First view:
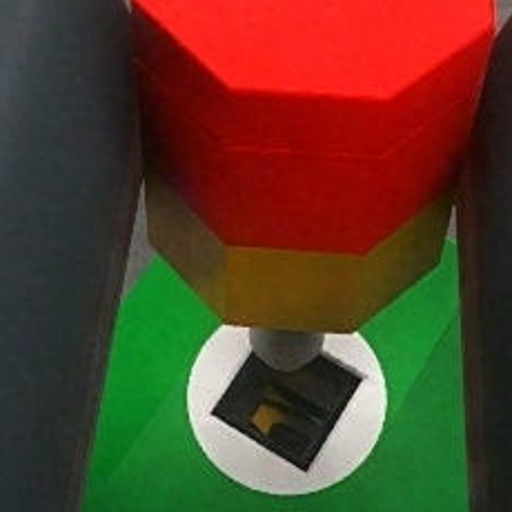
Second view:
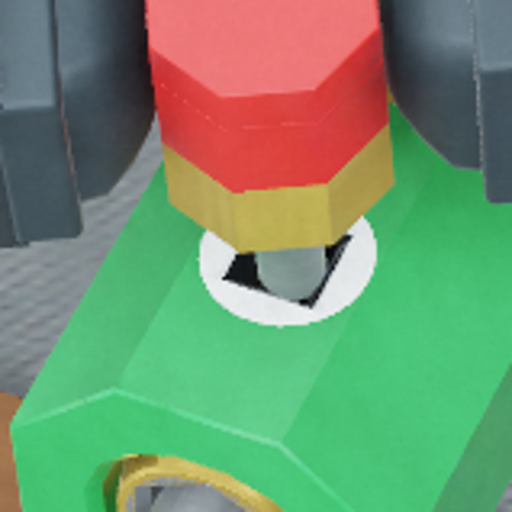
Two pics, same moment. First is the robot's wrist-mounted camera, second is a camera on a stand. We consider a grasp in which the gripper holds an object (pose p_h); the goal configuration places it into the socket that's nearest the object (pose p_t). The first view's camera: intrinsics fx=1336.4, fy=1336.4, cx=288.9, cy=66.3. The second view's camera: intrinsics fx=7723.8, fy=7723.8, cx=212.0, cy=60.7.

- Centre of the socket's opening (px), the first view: [287, 394]
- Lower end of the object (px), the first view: [285, 347]
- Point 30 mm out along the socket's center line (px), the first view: [301, 159]
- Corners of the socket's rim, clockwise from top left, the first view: [271, 329], [357, 379], [304, 464], [216, 410]
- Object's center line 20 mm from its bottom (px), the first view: [299, 174]
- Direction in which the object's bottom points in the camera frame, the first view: [-0.04, 0.64, 0.77]
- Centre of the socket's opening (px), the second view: [287, 255]
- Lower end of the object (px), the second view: [293, 282]
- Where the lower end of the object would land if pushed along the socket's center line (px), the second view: [294, 287]
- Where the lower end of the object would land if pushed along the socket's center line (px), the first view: [285, 351]
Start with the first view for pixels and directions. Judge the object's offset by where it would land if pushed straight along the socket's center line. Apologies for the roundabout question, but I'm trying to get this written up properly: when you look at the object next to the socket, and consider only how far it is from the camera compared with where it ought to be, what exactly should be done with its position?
Move it closer to the camera
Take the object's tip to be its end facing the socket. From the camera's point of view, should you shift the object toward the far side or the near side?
The near side
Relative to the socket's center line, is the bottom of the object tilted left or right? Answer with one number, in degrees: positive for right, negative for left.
-1
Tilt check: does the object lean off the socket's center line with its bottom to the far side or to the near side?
Near side
